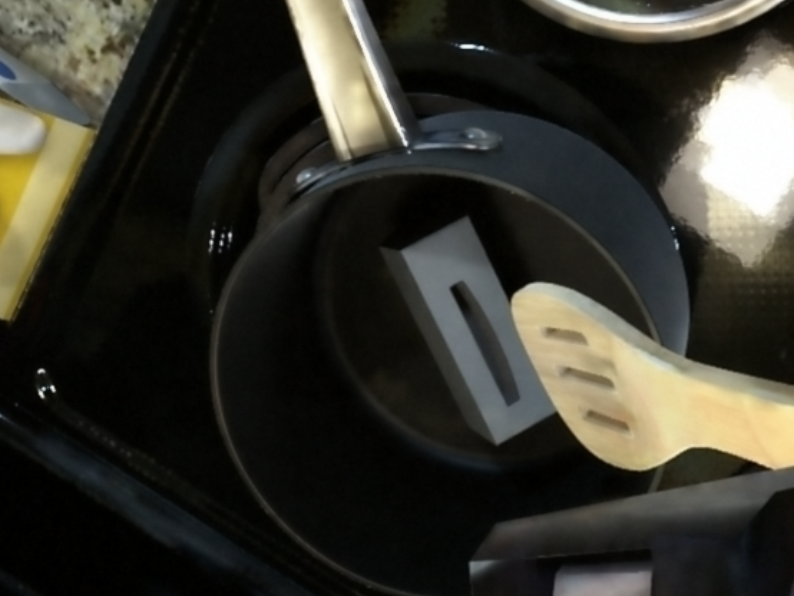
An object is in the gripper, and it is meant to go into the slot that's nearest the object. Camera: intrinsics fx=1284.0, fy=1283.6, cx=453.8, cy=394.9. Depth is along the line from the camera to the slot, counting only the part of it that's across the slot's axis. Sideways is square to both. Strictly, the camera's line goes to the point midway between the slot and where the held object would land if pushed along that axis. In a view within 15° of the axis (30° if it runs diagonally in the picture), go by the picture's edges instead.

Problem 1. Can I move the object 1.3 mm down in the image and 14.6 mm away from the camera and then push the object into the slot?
Yes. It's already straight, so go ahead.
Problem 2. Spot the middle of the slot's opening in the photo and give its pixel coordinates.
(488, 342)
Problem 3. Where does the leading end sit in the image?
(538, 359)
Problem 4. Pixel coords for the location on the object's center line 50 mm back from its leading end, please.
(593, 377)
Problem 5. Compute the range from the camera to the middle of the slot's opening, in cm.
51.1 cm
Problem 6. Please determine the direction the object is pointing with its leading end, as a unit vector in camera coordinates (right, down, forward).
[-0.25, -0.13, 0.96]
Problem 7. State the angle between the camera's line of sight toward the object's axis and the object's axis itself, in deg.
19 degrees
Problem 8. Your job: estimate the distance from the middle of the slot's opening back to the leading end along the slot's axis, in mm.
101.6 mm
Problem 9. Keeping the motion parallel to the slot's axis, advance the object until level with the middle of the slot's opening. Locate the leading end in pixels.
(456, 326)
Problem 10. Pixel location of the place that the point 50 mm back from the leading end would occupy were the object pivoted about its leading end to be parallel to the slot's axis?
(595, 382)
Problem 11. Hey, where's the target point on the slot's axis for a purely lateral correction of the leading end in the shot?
(576, 379)
